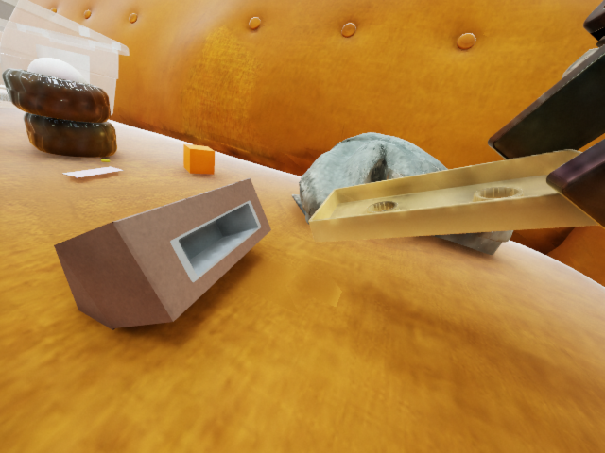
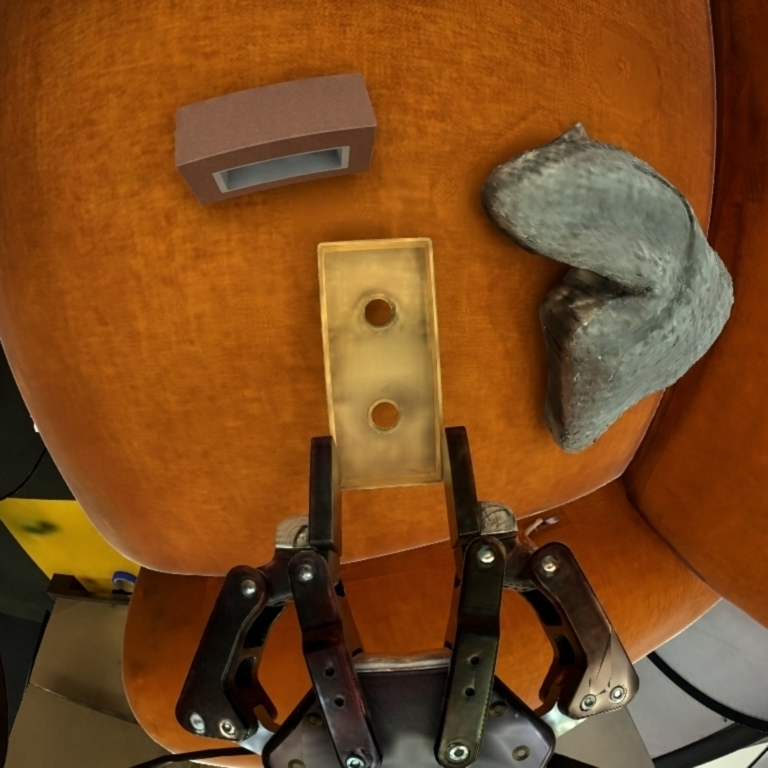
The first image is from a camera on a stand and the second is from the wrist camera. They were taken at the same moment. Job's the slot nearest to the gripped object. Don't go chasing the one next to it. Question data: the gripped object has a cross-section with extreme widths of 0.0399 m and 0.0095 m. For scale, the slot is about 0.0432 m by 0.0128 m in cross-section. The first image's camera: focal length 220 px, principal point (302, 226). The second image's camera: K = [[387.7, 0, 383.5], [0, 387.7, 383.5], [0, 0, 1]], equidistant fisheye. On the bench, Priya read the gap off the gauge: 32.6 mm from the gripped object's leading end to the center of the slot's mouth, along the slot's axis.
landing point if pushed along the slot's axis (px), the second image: (356, 169)
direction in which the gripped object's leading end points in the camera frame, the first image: [-0.89, 0.09, 0.45]
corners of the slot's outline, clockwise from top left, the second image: (219, 172), (342, 147), (341, 167), (228, 190)
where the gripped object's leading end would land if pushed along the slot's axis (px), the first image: (265, 228)
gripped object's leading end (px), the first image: (325, 212)
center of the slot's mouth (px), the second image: (282, 168)
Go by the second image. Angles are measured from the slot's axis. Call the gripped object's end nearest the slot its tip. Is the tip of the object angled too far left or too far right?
Too far right
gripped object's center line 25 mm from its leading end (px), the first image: (381, 205)
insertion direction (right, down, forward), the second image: [-0.22, -0.98, 0.01]
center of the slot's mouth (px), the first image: (227, 232)
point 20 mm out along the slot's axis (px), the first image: (271, 219)
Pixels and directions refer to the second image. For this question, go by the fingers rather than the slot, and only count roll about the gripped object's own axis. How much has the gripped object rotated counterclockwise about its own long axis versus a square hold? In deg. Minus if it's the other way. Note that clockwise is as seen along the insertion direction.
-3
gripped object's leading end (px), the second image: (374, 242)
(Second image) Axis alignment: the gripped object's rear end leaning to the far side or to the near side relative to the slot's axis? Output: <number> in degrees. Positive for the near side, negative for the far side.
-5
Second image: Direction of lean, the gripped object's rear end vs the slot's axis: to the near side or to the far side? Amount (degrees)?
far side, 5 deg
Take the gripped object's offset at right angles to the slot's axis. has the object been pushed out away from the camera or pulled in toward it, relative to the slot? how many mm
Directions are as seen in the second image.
pushed out away from the camera, 11.5 mm
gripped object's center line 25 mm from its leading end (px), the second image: (378, 311)
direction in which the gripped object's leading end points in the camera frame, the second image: [-0.06, -1.00, -0.07]
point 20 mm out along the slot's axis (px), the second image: (289, 214)
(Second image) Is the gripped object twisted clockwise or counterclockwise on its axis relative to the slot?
counterclockwise
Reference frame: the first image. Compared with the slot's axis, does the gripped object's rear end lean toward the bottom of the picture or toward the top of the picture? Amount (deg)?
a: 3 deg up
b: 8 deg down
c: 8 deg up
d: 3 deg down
b
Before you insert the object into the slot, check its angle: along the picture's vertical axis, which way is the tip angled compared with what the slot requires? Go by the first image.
Up
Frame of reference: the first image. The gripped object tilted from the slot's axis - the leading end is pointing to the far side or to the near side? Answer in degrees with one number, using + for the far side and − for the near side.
7
